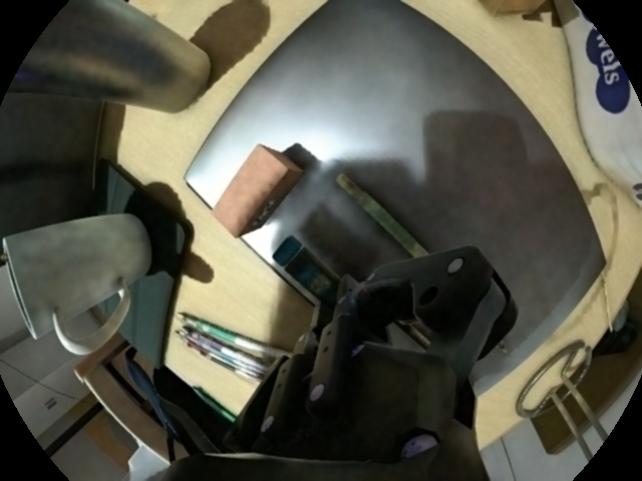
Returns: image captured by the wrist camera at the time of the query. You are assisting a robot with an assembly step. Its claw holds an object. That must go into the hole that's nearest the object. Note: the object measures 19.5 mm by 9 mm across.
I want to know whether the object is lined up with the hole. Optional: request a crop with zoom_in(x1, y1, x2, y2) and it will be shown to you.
zoom_in(220, 170, 380, 330)
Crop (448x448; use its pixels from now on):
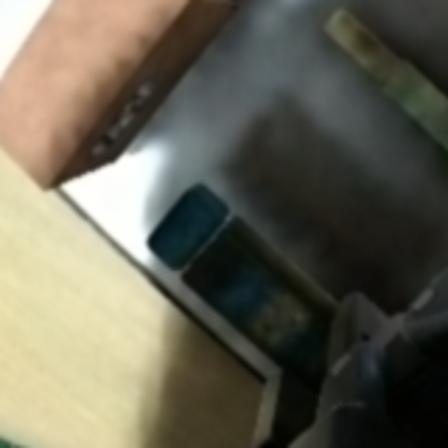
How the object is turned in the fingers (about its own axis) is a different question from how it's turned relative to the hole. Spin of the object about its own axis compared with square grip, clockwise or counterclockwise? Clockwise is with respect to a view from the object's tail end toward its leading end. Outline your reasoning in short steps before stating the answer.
Across its leading end, its midline runs from [147, 238] to [193, 182]
Square in the fingers, that would run from [144, 240] to [196, 180]
So it's rolled about 10° counterclockwise
=> counterclockwise
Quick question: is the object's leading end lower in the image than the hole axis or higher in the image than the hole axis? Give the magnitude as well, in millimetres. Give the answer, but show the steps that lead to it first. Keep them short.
Leading end at [169, 211], hole at [125, 116]
Gap along the axis ≈ 20.4 mm
Pushed straight in, it lands at [105, 151]
Its miss has a component of 39.3 px down in the image
Scale that way ≈ 4.46 px/mm
Offset = 39.3 / 4.46 = 8.8 mm
=> 8.8 mm lower
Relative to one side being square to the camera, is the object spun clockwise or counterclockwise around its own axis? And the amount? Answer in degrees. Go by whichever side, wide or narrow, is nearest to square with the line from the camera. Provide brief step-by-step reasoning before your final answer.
Across its leading end, its midline runs from [147, 238] to [193, 182]
Square to the camera, that would run from [141, 242] to [197, 180]
So it's rolled about 29° counterclockwise
=> 29° counterclockwise
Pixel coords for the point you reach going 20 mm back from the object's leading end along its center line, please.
[235, 270]
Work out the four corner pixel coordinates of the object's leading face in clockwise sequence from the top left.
[186, 187], [200, 176], [154, 232], [139, 245]
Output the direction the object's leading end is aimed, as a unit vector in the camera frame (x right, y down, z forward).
[-0.74, -0.67, -0.03]
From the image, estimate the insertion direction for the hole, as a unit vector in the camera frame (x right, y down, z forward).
[-0.74, -0.67, -0.01]
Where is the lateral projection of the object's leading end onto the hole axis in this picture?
[193, 179]
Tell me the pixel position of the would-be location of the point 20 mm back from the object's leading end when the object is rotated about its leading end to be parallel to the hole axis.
[235, 270]
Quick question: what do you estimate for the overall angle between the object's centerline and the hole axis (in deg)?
1
